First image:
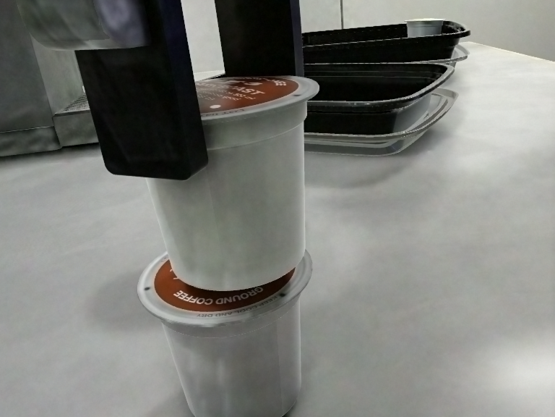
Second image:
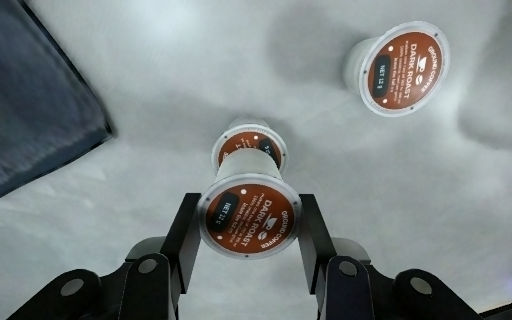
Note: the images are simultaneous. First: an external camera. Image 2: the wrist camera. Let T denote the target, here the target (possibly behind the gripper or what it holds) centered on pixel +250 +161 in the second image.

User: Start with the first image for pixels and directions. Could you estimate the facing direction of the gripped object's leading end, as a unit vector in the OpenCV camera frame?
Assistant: [0.10, 0.91, 0.40]

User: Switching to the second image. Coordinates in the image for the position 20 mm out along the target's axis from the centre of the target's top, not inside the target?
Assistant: (250, 177)

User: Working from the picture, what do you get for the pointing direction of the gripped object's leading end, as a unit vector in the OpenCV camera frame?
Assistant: [-0.05, -0.43, 0.90]

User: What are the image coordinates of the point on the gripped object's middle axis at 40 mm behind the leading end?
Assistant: (250, 214)

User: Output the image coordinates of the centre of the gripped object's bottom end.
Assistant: (248, 174)

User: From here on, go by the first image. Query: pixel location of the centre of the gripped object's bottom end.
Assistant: (239, 255)

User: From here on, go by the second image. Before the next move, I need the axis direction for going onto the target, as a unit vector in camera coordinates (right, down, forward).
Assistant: [-0.04, -0.44, 0.90]

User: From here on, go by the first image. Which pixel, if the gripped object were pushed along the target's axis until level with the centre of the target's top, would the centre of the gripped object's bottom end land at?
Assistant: (241, 271)

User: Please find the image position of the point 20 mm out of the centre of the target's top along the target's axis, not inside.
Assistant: (214, 203)

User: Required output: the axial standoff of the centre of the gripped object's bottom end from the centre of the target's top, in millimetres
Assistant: 5.2 mm

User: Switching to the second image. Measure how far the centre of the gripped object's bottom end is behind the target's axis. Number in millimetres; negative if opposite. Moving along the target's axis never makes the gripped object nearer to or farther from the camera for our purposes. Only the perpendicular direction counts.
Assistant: 6.1

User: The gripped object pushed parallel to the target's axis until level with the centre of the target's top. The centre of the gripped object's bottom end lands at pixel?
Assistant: (248, 170)

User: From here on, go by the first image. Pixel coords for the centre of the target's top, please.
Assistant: (224, 266)

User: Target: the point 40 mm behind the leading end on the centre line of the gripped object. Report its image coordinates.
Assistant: (217, 113)

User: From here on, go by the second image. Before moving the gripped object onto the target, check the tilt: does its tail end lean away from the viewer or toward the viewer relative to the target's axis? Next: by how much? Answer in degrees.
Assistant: toward, 0.4°
